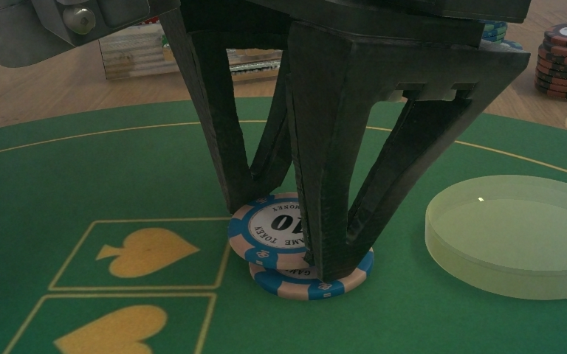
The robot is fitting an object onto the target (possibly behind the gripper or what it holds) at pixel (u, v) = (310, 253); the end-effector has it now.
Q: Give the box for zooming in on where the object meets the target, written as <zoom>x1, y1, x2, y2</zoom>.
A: <zoom>130, 54, 430, 354</zoom>
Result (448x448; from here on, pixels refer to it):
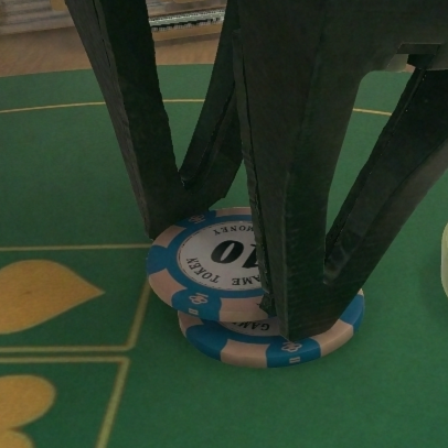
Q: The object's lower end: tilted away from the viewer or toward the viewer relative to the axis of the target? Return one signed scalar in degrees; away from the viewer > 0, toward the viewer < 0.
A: 3
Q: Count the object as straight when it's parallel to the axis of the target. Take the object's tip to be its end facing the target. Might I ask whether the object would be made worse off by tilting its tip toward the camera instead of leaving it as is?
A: No
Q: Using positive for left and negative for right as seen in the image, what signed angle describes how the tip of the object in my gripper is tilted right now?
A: 2°
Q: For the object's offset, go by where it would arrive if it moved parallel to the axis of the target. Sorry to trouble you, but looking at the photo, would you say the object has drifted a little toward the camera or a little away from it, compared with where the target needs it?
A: away
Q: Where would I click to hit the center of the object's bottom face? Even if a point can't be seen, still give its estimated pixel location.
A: [239, 266]
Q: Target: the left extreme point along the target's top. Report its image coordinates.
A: [177, 305]
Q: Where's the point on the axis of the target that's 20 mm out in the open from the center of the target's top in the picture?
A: [264, 216]
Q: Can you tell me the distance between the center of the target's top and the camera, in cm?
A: 20.5 cm
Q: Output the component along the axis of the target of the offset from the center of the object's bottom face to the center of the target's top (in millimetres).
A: 5 mm
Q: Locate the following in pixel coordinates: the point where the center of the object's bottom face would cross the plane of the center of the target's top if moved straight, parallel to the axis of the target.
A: [240, 286]
